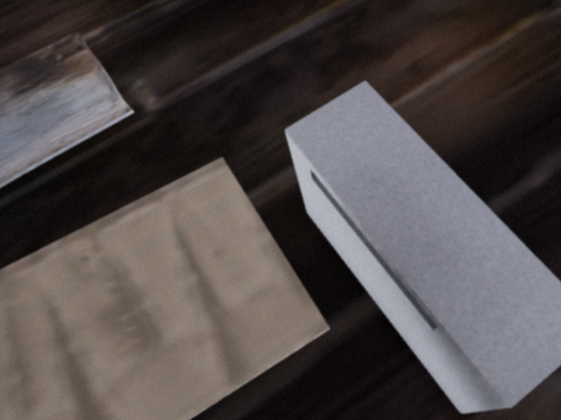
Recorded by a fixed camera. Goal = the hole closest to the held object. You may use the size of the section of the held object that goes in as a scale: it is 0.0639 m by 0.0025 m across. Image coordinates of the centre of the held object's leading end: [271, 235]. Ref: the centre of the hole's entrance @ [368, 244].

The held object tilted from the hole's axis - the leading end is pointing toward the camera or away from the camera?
Away

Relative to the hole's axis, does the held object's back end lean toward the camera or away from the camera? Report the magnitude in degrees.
Toward, 2°

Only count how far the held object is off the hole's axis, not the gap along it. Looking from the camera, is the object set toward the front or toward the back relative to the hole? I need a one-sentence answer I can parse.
It is set toward the front.

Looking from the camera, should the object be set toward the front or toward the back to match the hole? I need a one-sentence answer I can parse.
It should be set toward the back.

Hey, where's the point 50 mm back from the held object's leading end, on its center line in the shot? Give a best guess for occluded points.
[106, 329]

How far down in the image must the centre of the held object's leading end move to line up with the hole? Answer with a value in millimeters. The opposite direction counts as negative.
19.4

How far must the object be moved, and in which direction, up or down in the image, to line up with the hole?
19.4 mm down

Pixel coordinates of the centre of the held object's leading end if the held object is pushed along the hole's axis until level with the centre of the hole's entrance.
[344, 187]

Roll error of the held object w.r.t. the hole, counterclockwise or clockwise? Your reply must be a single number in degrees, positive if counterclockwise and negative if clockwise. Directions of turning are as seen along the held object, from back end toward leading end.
1

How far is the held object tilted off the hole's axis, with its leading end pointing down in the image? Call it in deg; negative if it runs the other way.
4

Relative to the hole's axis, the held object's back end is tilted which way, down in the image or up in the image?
Up

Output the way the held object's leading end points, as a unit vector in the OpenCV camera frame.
[0.84, -0.49, 0.24]
